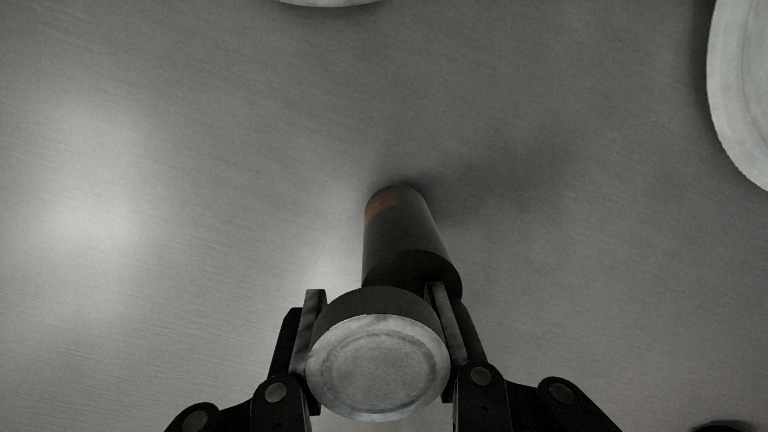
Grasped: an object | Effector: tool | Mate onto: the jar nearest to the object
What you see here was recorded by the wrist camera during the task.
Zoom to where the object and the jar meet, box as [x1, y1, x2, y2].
[200, 82, 550, 432]
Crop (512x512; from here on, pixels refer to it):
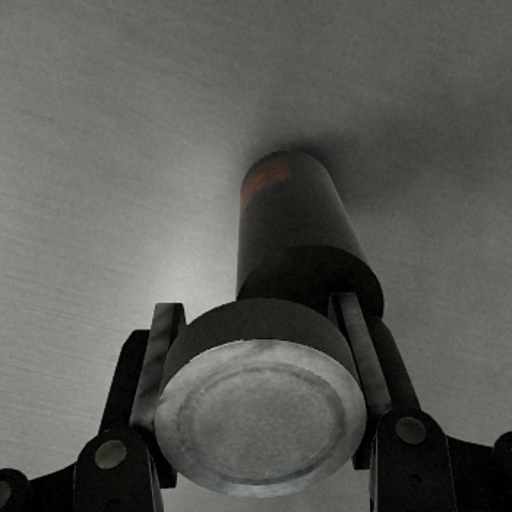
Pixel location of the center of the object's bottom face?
(259, 376)
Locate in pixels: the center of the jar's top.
(310, 311)
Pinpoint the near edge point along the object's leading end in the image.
(247, 298)
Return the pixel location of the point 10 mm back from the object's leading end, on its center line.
(261, 414)
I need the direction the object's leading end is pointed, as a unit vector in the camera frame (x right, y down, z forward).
[-0.05, -0.41, 0.91]
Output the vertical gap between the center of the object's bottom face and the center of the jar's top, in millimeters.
27 mm
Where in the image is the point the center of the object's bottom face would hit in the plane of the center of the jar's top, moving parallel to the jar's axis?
(257, 303)
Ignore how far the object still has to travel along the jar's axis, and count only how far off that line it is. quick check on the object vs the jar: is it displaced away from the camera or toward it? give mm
toward the camera, 5 mm
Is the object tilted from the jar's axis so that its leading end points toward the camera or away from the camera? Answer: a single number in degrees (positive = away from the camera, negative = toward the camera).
-3
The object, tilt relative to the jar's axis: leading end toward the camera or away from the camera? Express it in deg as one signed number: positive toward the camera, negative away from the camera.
3
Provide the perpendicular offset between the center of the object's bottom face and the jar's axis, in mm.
14 mm
